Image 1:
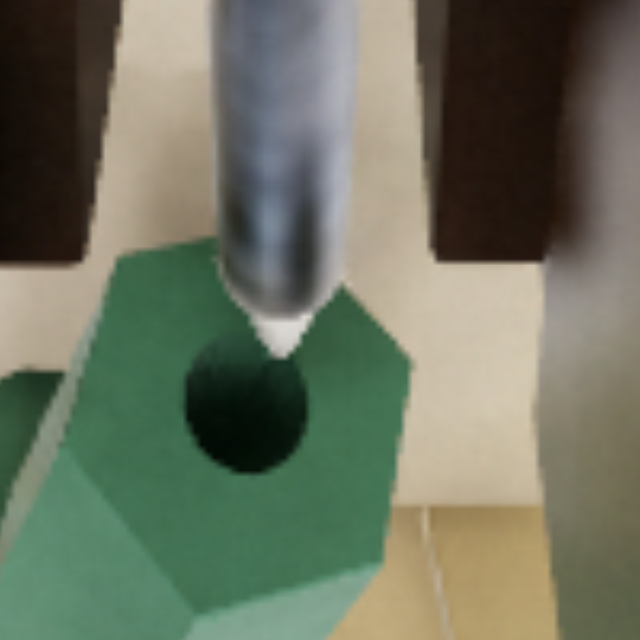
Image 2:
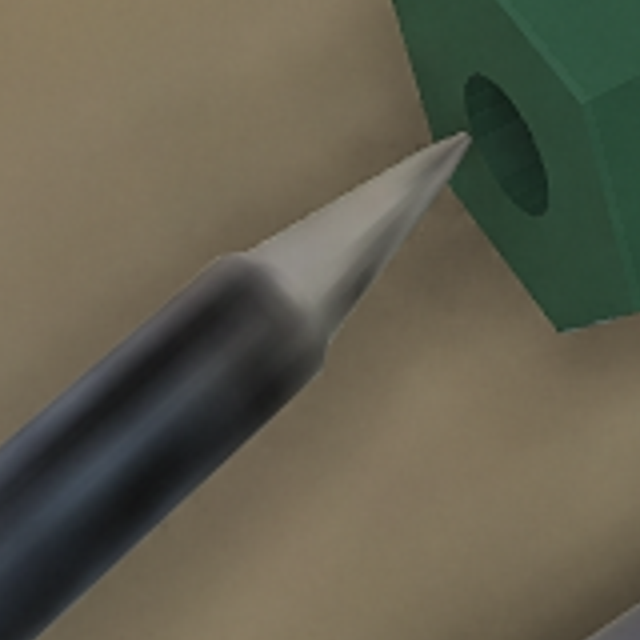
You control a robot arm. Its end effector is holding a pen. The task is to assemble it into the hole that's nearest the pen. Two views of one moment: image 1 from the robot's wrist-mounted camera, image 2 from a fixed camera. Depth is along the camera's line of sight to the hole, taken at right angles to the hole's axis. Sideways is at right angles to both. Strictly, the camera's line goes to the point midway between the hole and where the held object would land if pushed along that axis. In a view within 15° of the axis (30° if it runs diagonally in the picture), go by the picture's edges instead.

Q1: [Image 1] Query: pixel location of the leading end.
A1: (281, 352)
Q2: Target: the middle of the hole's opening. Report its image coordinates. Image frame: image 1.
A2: (246, 401)
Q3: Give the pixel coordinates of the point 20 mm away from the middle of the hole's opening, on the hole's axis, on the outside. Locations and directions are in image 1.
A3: (309, 293)
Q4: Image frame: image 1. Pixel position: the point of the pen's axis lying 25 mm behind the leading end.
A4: (282, 226)
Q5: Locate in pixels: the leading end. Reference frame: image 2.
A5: (466, 137)
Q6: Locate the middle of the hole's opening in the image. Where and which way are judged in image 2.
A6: (506, 145)
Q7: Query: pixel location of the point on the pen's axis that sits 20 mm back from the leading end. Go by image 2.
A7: (274, 309)
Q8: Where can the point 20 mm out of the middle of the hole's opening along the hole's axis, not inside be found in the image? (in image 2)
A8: (264, 266)
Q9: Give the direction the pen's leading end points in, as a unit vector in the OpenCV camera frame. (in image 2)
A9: [0.65, -0.56, 0.52]
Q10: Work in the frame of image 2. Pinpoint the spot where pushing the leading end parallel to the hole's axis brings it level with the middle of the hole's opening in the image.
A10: (476, 132)
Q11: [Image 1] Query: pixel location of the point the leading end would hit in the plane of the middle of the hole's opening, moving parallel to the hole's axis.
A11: (278, 356)
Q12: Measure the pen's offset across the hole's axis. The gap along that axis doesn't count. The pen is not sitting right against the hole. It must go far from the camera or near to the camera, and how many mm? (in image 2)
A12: Near to the camera, by 4.5 mm.
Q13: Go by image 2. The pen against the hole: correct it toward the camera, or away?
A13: toward the camera
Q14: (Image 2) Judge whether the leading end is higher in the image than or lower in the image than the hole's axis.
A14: higher
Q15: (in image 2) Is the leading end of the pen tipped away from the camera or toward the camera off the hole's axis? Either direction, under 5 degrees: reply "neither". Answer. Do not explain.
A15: away
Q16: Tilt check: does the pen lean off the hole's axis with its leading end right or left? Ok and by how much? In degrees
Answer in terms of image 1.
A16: right, 11.6 degrees
